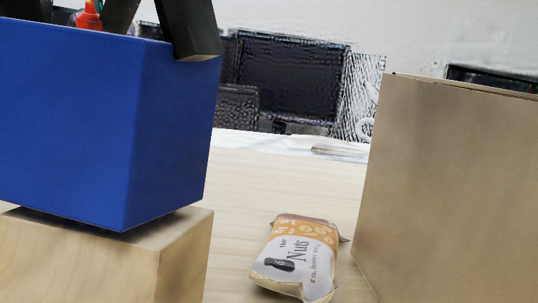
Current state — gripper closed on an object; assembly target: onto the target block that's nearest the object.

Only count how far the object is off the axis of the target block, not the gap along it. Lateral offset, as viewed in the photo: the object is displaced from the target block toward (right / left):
Left

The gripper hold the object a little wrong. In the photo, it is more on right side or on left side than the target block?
Left side

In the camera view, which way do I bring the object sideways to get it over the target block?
To the right
